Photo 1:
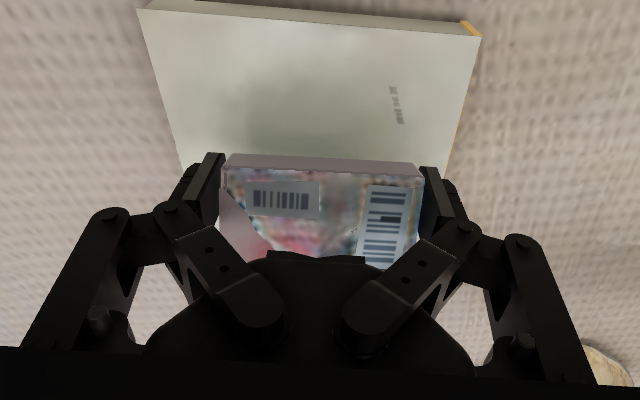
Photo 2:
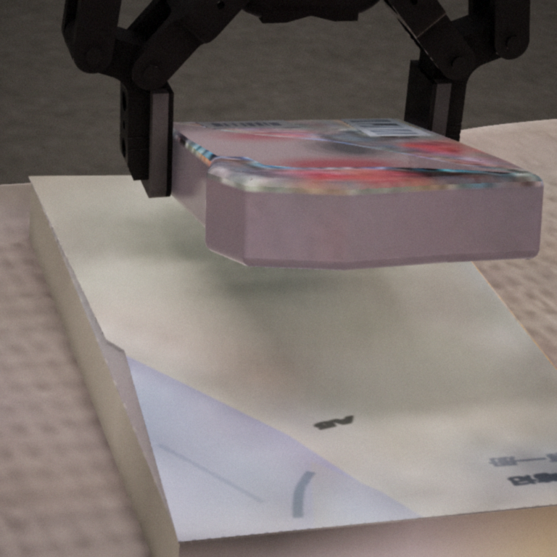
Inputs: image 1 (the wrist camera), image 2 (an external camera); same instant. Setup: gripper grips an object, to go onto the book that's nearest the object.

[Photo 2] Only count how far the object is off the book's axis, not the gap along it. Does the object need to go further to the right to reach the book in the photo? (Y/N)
N
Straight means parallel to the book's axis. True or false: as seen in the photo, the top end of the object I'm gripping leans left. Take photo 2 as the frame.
True
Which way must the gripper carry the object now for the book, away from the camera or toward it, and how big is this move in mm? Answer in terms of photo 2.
Away from the camera, 8 mm.
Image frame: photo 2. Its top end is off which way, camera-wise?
Away from the camera.
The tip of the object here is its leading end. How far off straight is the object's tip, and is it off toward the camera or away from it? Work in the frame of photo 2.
16°, toward the camera
